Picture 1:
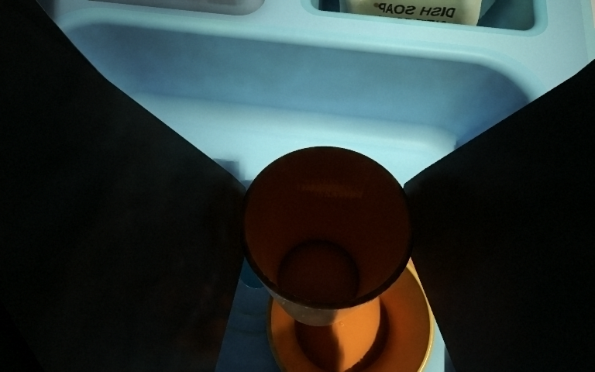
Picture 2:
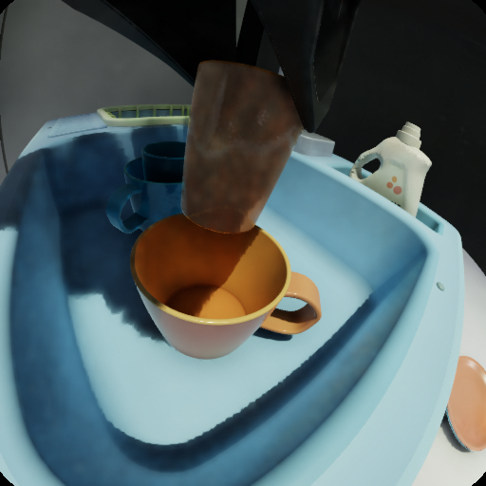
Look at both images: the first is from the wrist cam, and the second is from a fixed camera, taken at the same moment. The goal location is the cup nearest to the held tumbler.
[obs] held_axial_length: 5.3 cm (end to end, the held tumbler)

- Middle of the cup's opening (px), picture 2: [212, 253]
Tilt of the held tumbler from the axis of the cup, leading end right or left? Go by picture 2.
Left
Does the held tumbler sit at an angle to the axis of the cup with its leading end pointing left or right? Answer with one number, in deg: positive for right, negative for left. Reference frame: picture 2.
-6
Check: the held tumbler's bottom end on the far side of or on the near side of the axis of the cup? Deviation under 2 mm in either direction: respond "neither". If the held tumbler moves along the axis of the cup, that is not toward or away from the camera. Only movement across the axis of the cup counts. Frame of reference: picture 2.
Far side
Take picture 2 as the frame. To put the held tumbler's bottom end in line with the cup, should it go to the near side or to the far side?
Near side
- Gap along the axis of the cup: 7.0 mm
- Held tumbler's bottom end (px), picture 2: [218, 213]
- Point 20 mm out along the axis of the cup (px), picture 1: [355, 313]
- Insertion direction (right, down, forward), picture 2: [-0.18, 0.78, 0.60]
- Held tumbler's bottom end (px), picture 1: [317, 280]
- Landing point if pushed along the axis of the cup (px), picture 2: [216, 228]
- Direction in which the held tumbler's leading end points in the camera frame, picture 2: [-0.29, 0.81, 0.51]
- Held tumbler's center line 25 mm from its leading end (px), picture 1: [321, 257]
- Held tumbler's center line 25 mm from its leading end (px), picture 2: [235, 152]
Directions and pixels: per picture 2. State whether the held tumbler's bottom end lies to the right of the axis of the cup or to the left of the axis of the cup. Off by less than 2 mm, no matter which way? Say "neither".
neither
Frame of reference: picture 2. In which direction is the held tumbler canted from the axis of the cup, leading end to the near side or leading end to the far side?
Near side
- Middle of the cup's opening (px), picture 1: [349, 317]
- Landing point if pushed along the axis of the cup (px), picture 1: [317, 283]
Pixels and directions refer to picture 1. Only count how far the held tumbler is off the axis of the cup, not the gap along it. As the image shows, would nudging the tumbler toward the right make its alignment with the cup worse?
No
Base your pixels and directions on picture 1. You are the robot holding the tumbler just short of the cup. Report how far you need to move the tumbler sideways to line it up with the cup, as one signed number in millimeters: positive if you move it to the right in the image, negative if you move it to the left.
+11.0 mm
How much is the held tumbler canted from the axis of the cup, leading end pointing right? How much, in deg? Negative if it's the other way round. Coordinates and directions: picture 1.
-1
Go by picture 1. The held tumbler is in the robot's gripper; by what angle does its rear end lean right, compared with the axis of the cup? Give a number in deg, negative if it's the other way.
+1
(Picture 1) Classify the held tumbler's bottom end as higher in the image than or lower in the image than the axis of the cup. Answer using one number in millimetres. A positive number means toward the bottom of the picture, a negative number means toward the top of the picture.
-11.6
